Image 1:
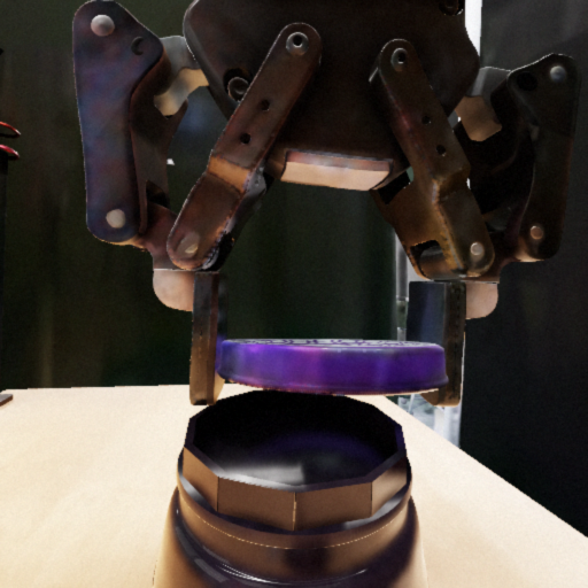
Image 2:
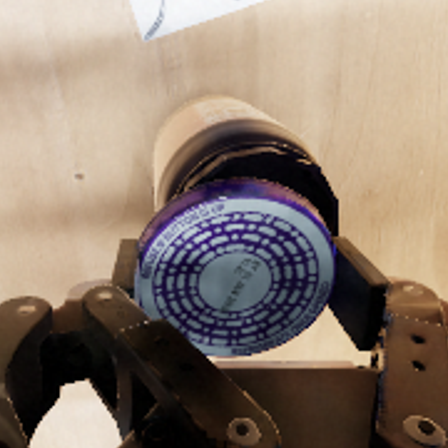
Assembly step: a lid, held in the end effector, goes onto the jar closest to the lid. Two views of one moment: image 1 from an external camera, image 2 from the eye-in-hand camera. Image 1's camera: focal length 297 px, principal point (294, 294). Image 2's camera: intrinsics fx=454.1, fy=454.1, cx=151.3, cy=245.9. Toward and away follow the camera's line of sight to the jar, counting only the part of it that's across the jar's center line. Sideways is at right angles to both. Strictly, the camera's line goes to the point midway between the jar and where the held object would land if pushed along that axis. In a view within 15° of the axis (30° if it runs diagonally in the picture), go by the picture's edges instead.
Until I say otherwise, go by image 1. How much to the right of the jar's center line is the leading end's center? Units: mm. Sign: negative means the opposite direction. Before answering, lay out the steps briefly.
Leading end at (327, 373), jar at (295, 421)
Gap along the axis ≈ 11.7 mm
Pushed straight on, it lands at (326, 410)
Its miss has a component of 30.9 px to the right
Scale that way ≈ 3.37 px/mm
Offset = 30.9 / 3.37 = 9.2 mm
So: 9.2

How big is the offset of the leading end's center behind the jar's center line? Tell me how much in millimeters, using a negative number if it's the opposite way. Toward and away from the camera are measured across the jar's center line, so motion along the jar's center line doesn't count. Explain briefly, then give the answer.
Image 1: leading end at (327, 373), jar at (295, 421)
Image 2: leading end at (230, 268), jar at (256, 234)
Let g be the gap along the axis, d the offset away from image 1's camera, and s the offset to the right in image 1
s ≈ 9.2 mm
In image 1 it looks 14.2 mm out along the axis: 0.92 g + 0.4 d - 0.02 s = 14.2
In image 2 it looks -13.0 mm across the axis (right is positive): -0.64 d - 0.77 s = -13.0
Solving: g = 11.6 mm, d = 9.2 mm
So: 9.2

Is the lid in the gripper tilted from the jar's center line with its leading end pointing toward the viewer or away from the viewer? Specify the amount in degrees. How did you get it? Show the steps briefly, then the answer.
Leading end at (327, 373)
10 mm back along its center line: (328, 340)
If it were straight, that would be at (328, 341)
The difference has a component of 0.7 px away from the viewer
At about 0.53 px/mm, that's 0.7 / 0.53 = 1.3 mm
Its back end leans asin(1.3 / 10) = 7° that way, so its leading end points toward the viewer
So: 7° toward

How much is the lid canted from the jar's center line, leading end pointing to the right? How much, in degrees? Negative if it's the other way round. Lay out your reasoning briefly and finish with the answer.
Leading end at (327, 373)
10 mm back along its center line: (328, 340)
If it were straight, that would be at (328, 341)
The difference has a component of 0.5 px to the left
At about 3.21 px/mm, that's 0.5 / 3.21 = 0.2 mm
Its back end leans asin(0.2 / 10) = 1° that way, so its leading end points to the right
So: 1

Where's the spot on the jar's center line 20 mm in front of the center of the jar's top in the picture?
(297, 350)

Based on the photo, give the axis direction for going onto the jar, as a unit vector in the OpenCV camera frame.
[-0.03, 1.00, 0.00]

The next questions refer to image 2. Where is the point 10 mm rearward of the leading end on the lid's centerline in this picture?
(235, 286)

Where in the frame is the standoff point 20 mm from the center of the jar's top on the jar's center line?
(269, 258)

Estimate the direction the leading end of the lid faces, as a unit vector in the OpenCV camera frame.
[0.00, -0.52, 0.85]

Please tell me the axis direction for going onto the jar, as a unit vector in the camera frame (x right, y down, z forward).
[0.00, -0.41, 0.91]

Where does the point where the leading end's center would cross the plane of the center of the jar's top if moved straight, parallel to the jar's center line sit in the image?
(225, 254)

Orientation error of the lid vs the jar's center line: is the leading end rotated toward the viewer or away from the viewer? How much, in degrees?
7° toward
